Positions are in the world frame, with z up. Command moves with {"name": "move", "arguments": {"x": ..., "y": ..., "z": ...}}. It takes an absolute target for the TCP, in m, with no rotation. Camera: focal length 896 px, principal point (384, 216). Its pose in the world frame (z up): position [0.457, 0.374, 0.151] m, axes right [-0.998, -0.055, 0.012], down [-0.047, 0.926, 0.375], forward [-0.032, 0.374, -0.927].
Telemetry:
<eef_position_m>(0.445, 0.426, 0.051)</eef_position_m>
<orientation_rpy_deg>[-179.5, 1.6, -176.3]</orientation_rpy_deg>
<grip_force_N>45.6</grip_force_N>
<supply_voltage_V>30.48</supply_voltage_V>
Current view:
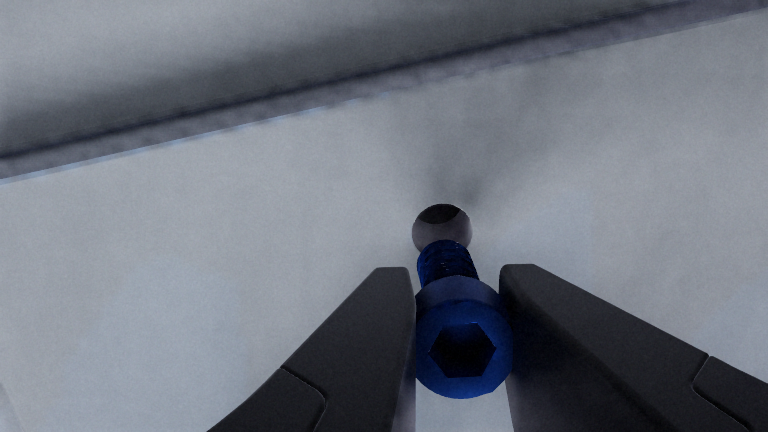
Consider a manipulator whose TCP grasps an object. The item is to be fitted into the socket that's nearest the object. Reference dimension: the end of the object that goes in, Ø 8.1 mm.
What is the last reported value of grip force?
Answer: 45.6 N

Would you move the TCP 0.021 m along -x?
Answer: {"name": "move", "arguments": {"x": 0.424, "y": 0.426, "z": 0.051}}

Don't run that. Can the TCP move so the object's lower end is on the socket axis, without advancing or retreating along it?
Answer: {"name": "move", "arguments": {"x": 0.445, "y": 0.424, "z": 0.051}}
